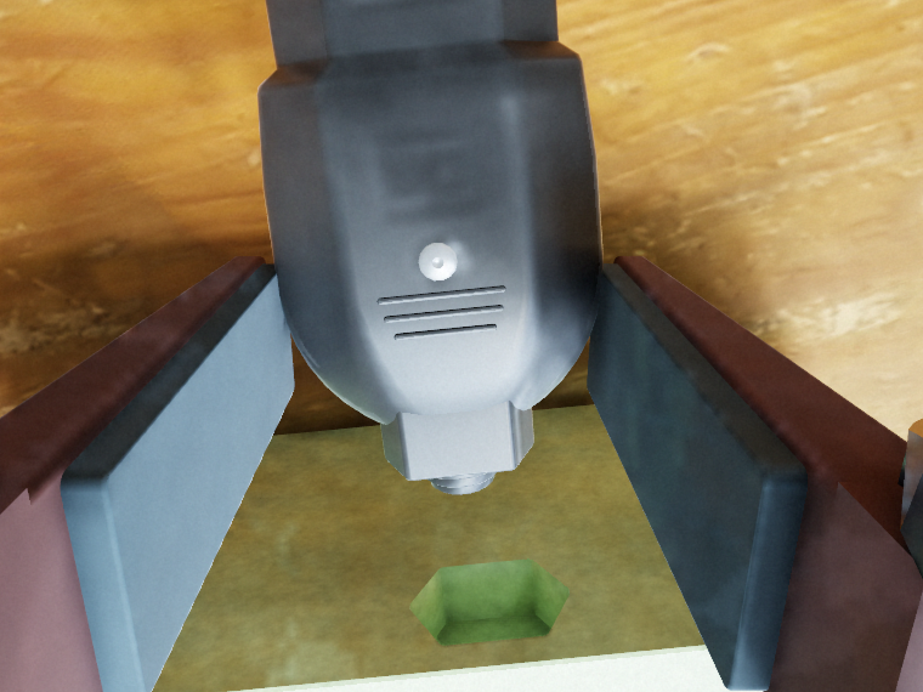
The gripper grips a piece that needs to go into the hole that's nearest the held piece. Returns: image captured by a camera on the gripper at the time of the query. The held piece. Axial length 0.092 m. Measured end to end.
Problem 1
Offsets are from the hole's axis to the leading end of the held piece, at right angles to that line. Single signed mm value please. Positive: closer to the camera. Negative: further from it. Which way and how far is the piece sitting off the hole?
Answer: 2.0
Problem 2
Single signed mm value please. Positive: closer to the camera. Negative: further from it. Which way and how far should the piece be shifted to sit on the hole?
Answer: -2.0
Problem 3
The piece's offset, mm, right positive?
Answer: -2.4 mm
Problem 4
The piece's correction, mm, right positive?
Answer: 2.4 mm
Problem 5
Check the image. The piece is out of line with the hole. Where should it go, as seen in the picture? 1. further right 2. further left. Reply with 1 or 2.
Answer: 1
